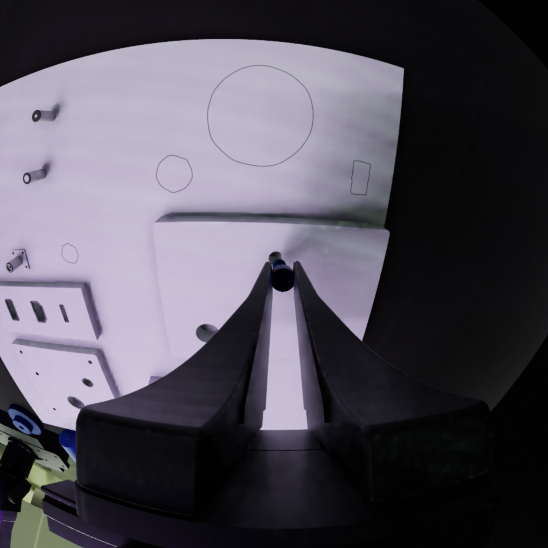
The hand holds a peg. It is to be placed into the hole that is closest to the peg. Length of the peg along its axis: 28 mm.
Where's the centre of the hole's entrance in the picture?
(275, 258)
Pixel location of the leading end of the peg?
(279, 265)
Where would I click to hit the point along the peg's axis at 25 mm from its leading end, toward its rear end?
(282, 278)
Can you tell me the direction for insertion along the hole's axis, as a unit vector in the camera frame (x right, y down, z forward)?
[-0.10, -0.46, 0.88]
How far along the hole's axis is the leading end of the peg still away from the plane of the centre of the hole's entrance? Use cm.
1.0 cm
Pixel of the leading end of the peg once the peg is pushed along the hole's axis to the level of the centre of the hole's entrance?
(277, 258)
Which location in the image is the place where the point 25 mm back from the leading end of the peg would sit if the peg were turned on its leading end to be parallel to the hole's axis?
(285, 285)
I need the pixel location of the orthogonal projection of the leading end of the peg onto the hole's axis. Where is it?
(277, 265)
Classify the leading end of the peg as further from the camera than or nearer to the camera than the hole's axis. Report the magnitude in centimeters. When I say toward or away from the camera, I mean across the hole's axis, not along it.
0.0 cm
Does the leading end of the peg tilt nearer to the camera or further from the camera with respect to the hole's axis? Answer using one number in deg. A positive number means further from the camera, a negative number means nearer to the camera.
9.8
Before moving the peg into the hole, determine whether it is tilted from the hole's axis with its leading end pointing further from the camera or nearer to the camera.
further
